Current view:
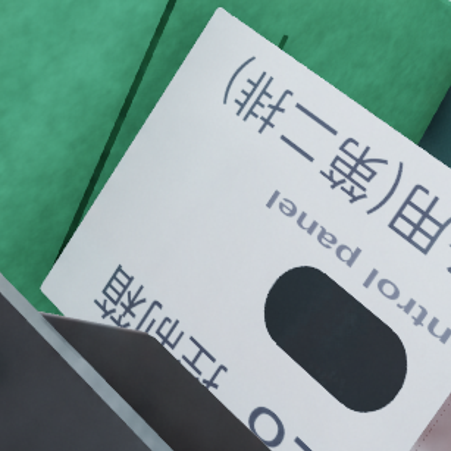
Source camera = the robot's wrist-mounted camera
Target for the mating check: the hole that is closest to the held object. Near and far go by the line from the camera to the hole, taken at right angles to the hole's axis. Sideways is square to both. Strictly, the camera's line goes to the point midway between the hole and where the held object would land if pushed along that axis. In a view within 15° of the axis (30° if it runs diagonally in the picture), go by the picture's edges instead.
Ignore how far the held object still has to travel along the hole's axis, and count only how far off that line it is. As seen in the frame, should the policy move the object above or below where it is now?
Below
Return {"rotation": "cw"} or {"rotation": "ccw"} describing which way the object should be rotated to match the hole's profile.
{"rotation": "ccw"}
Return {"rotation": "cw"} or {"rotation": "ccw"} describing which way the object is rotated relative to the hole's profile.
{"rotation": "cw"}
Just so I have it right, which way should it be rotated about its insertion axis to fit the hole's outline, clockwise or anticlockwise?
Anticlockwise
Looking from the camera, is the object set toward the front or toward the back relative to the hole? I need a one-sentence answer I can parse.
It is set toward the front.
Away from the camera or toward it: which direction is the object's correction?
Away from the camera.
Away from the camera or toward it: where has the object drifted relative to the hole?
Toward it
